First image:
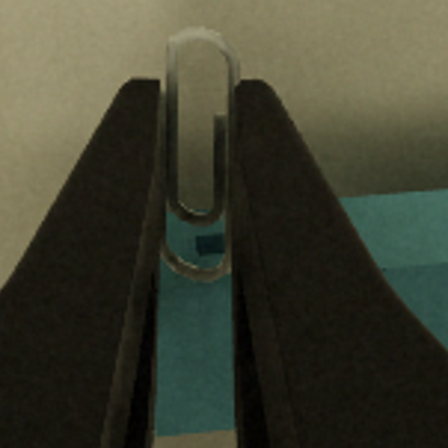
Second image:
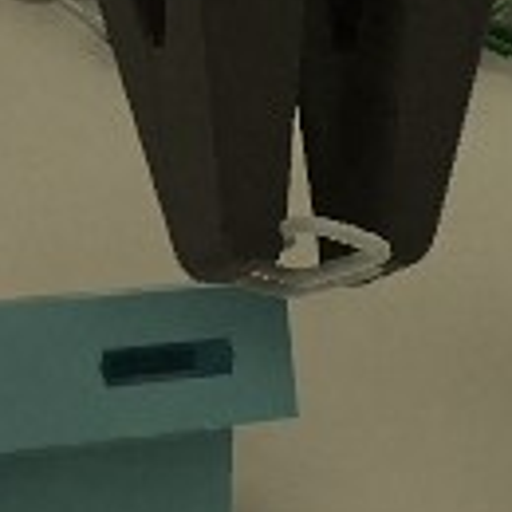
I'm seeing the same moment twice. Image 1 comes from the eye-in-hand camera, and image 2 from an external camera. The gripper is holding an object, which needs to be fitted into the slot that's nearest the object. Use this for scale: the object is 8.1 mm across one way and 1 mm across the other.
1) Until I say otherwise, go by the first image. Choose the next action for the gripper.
Swing the object's tail end 5 deg further from the camera, pivoting on its leading end. Roll it 24 deg anticlockwise, as seen from its tail end. Move the object 4.6 mm to the right and 6.1 mm further from the camera. Then slide it straight in.
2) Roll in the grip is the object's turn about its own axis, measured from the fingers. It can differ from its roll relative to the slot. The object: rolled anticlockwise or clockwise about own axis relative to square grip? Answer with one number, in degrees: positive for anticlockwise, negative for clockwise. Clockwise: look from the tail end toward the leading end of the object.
-18
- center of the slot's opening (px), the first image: (242,241)
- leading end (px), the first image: (194,278)
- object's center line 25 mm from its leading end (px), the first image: (196,66)
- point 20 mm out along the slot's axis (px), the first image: (244,70)
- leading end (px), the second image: (238,279)
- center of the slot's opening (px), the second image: (167,362)
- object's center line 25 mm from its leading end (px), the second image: (343,244)
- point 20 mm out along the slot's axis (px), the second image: (244,370)
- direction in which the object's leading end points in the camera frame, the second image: [-0.41, 0.03, 0.91]
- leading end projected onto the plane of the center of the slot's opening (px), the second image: (234,279)
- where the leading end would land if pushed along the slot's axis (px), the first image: (194,288)
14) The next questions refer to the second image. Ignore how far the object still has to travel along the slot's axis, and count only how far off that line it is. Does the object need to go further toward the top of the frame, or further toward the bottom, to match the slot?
Further toward the bottom
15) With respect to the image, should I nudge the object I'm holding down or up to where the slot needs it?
down
